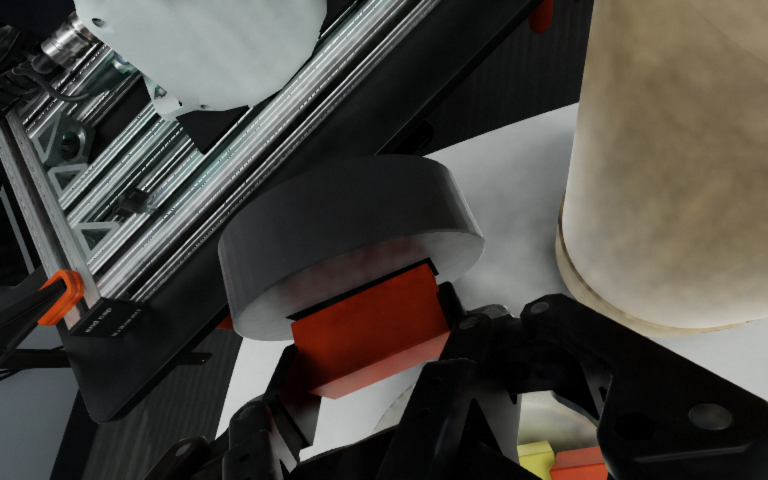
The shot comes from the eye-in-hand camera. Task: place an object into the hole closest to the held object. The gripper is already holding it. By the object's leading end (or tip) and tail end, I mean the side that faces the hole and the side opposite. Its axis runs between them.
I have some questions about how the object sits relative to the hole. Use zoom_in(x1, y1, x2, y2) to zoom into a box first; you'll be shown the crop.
zoom_in(220, 140, 500, 420)
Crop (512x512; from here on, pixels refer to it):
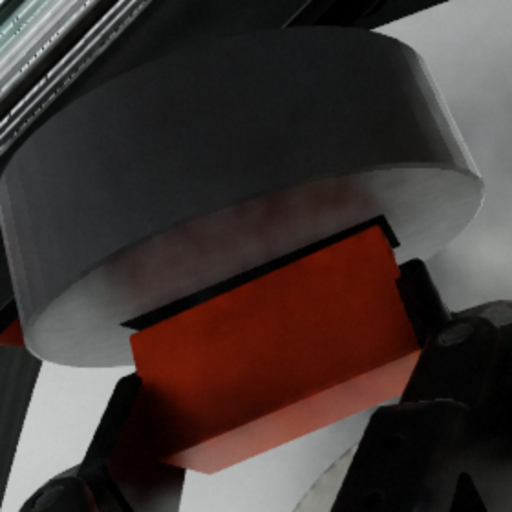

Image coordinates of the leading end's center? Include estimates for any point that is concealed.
(271, 298)

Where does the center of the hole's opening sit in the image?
(267, 283)

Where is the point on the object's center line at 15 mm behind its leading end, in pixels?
(291, 360)

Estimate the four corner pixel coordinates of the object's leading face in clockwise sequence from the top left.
(126, 334), (378, 222), (402, 266), (180, 363)

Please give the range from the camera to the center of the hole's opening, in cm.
17.8 cm

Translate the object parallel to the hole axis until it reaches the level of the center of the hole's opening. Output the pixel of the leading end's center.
(265, 281)

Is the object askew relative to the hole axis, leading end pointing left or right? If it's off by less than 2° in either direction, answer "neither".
neither

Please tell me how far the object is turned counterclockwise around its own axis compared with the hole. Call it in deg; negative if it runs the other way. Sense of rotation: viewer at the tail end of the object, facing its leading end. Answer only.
0.0

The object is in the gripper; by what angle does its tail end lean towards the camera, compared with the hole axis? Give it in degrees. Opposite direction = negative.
9.3

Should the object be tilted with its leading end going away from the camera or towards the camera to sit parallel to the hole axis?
towards
